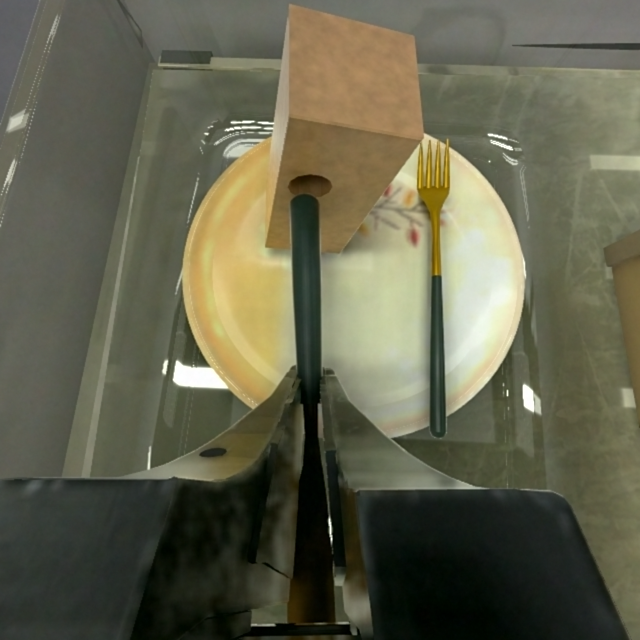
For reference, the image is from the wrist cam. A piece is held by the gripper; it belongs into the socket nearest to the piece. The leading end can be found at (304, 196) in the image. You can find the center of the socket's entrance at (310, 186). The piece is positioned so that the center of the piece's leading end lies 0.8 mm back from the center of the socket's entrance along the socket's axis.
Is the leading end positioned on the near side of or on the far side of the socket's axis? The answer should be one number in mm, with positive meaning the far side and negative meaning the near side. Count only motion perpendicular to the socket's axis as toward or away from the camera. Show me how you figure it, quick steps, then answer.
Leading end at (304, 196), socket at (310, 186)
Gap along the axis ≈ 0.8 mm
Pushed straight in, it lands at (304, 195)
Its miss has a component of 8.3 px to the far side
Scale that way ≈ 1.35 px/mm
Offset = 8.3 / 1.35 = 6.1 mm
So: 6.1
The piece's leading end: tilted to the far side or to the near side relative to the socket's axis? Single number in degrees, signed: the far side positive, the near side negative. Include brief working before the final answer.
Leading end at (304, 196)
50 mm back along its center line: (307, 304)
If it were straight, that would be at (305, 305)
The difference has a component of 0.9 px to the near side
At about 0.62 px/mm, that's 0.9 / 0.62 = 1.5 mm
Its rear end leans asin(1.5 / 50) = 2° that way, so its leading end points to the far side
So: 2
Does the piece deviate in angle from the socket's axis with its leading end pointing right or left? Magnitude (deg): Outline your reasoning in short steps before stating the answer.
Leading end at (304, 196)
50 mm back along its center line: (307, 304)
If it were straight, that would be at (305, 305)
The difference has a component of 2.1 px right
At about 2.42 px/mm, that's 2.1 / 2.42 = 0.9 mm
Its rear end leans asin(0.9 / 50) = 1° that way, so its leading end points left
So: left, 1°
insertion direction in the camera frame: [-0.02, -0.98, 0.21]
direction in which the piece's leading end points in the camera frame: [-0.04, -0.97, 0.24]
